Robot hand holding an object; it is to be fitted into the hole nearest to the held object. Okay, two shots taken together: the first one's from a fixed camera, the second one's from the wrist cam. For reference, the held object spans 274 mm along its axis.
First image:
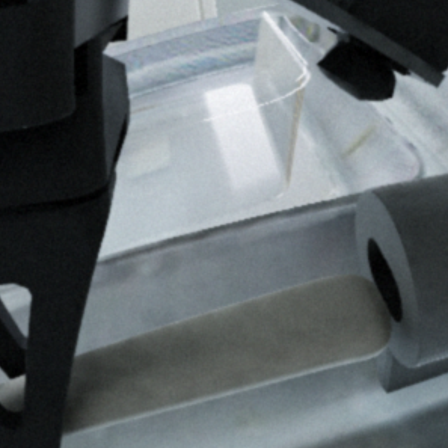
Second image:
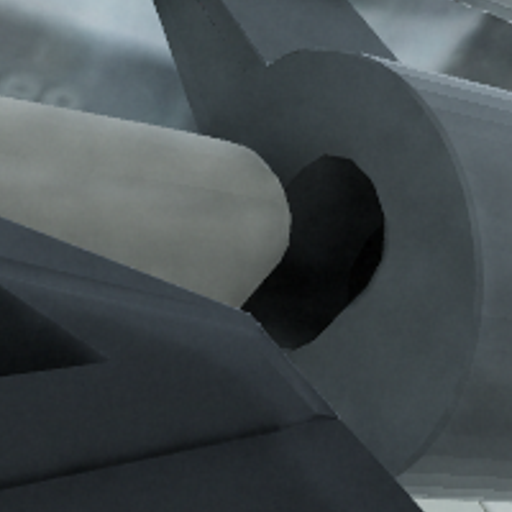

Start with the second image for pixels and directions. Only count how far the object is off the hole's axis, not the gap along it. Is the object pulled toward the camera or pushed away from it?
pushed

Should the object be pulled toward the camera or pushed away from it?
pulled
